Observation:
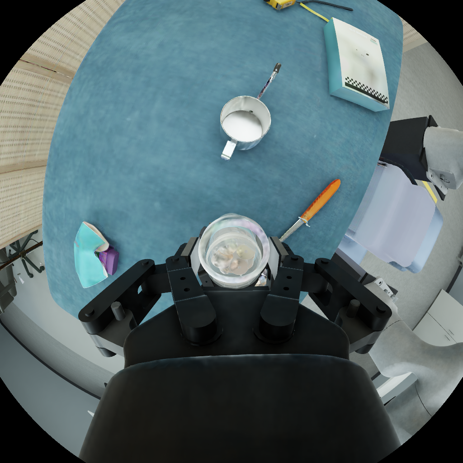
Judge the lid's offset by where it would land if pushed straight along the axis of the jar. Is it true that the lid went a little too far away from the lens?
No
